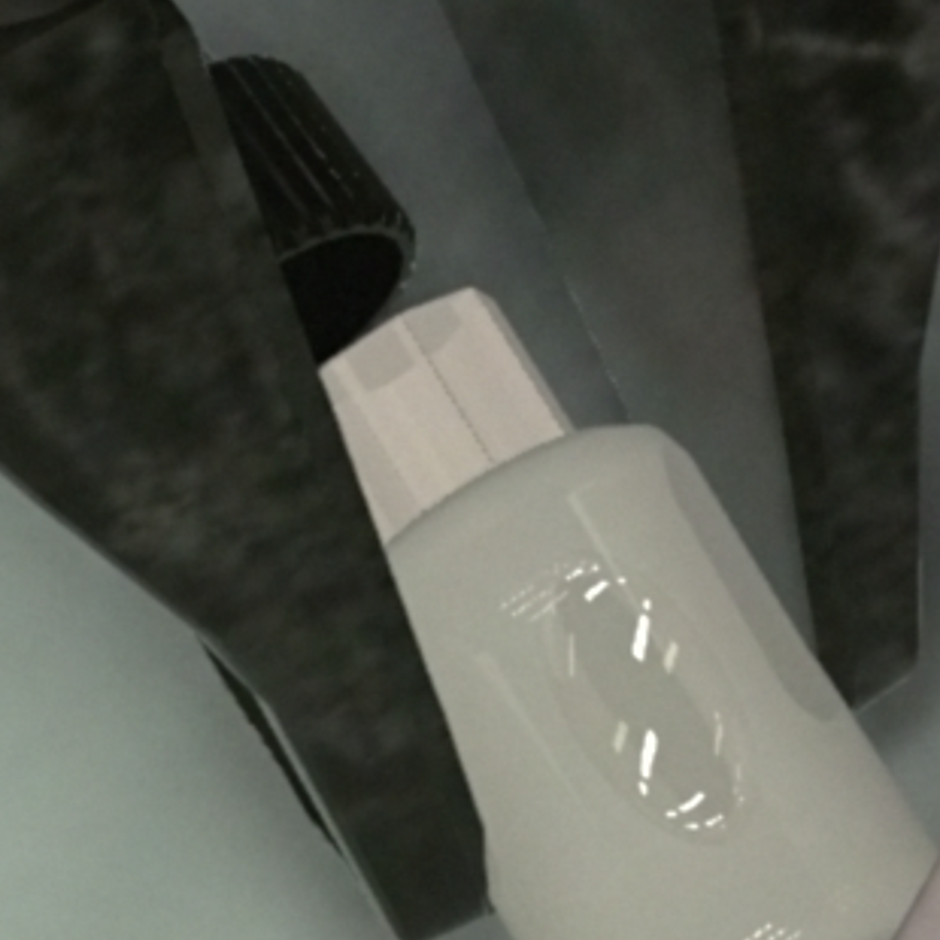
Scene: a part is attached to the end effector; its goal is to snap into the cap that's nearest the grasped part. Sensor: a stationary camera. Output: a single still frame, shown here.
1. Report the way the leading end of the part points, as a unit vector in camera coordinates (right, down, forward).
[-0.49, -0.82, 0.28]
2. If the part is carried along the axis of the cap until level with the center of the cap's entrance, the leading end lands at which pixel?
[307, 232]
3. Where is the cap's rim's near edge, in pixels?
[261, 274]
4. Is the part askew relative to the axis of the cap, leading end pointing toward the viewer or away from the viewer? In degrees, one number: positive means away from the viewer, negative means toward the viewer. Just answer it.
-8.8
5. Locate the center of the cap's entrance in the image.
[292, 318]
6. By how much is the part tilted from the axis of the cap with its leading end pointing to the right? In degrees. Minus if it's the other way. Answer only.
+2.9
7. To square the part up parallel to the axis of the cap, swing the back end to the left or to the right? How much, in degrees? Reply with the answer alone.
2.9° right
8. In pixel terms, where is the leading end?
[391, 354]
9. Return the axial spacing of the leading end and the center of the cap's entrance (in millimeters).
8.4
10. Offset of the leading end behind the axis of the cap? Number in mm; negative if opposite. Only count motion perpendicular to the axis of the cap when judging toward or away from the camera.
-7.9
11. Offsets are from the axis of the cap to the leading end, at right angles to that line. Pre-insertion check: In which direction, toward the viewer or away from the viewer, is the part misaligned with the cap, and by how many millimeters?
Toward the viewer, 7.9 mm
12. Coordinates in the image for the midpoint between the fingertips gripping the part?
[527, 634]
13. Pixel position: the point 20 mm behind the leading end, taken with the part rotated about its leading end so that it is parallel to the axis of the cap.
[596, 648]
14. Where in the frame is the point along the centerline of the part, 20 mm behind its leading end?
[589, 674]
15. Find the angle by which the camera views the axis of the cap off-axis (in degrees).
65.8
